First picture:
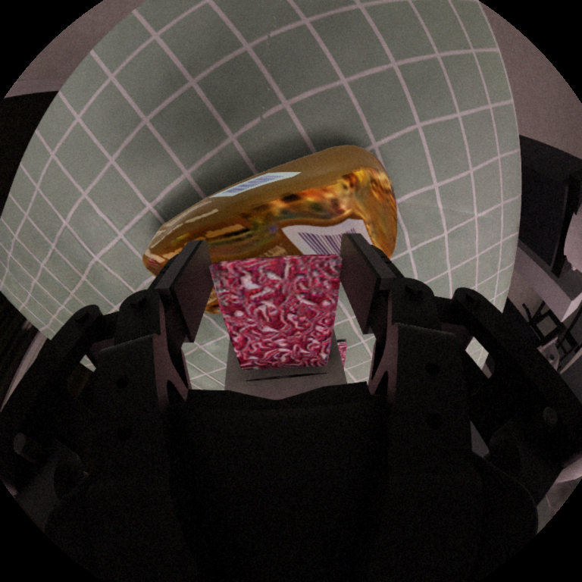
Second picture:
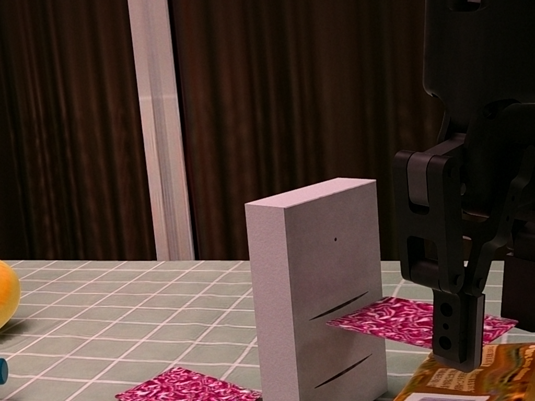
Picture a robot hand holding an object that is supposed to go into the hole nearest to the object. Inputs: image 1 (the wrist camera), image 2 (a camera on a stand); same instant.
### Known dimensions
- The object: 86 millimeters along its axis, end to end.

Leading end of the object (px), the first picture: (284, 368)
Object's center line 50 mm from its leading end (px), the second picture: (430, 325)
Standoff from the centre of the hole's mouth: 11.3 mm
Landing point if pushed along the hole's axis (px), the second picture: (340, 306)
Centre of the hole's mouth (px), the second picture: (340, 306)
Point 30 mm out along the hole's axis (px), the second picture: (383, 315)
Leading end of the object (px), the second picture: (355, 310)
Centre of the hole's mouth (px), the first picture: (285, 376)
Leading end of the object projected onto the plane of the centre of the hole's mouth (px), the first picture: (286, 376)
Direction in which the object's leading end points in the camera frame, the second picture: [-0.70, -0.06, 0.71]

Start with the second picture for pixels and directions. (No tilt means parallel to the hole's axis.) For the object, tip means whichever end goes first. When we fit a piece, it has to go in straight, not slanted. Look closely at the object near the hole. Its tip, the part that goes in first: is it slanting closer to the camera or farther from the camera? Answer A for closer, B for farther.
B
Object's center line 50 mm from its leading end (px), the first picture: (279, 318)
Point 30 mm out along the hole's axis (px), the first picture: (281, 352)
